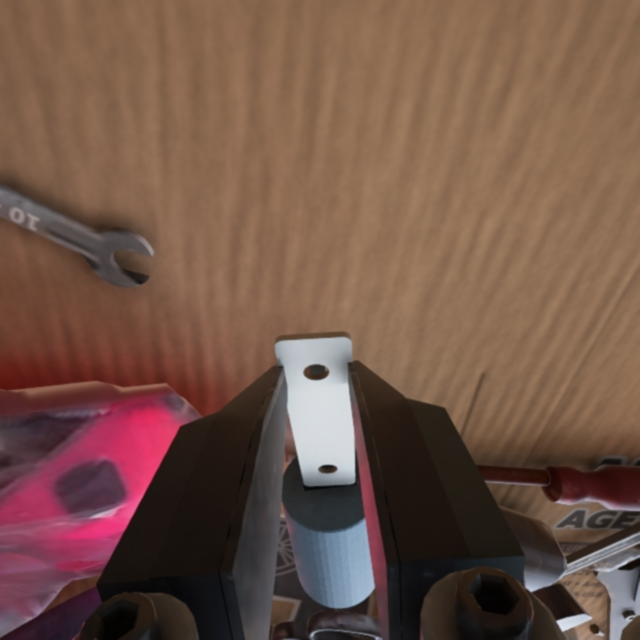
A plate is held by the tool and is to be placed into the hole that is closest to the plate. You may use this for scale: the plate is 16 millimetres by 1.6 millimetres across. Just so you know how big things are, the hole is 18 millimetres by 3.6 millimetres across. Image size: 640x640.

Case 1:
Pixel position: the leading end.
[329, 482]

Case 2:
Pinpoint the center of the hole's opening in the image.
[330, 483]

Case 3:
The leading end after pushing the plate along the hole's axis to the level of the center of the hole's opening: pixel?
[330, 490]

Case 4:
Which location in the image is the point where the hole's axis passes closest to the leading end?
[329, 475]

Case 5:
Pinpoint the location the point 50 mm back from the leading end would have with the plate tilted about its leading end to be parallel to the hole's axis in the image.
[316, 360]

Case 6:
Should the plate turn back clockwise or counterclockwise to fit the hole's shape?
counterclockwise

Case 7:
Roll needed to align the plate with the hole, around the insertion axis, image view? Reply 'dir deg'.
ccw 4

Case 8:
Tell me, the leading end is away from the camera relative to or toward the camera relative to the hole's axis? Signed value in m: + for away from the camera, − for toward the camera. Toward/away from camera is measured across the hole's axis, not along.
-0.0027

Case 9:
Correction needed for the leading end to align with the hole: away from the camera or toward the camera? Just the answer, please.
away

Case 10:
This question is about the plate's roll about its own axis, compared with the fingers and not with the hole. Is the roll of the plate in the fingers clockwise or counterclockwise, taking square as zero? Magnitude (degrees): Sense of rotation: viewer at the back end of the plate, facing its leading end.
clockwise, 1 degree

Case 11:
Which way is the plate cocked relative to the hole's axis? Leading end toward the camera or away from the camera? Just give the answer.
away

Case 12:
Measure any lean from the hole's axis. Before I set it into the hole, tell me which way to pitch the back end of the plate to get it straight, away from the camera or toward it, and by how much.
Away from the camera by 11°

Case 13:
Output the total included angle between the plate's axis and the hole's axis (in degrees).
11 degrees
